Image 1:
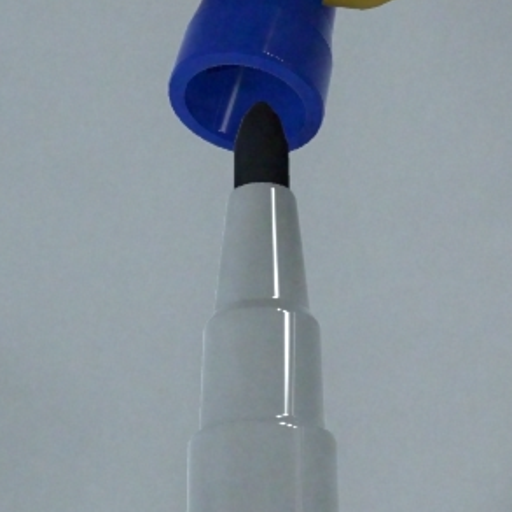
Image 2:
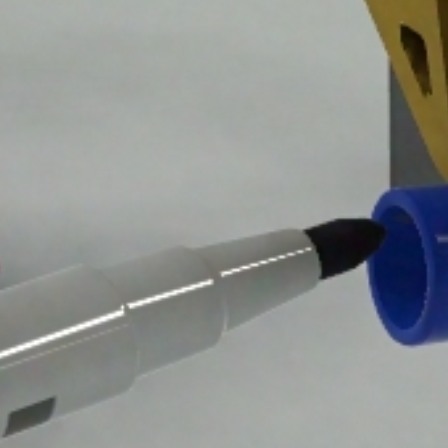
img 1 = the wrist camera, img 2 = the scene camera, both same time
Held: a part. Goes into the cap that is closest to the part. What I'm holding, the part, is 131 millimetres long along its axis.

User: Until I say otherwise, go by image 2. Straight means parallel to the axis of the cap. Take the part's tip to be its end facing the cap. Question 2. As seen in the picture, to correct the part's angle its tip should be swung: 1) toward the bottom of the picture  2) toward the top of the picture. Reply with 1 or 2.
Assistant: 1

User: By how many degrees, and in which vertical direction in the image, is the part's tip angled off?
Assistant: 12° up

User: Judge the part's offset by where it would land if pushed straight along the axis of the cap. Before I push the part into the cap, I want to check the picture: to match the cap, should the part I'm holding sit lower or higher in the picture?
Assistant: lower

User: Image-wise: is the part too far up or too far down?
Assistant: Too far up

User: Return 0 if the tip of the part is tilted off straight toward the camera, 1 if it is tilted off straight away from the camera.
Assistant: 1

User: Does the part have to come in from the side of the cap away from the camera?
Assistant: No

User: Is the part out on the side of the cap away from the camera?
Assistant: No

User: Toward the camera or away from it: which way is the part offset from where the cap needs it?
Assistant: Toward
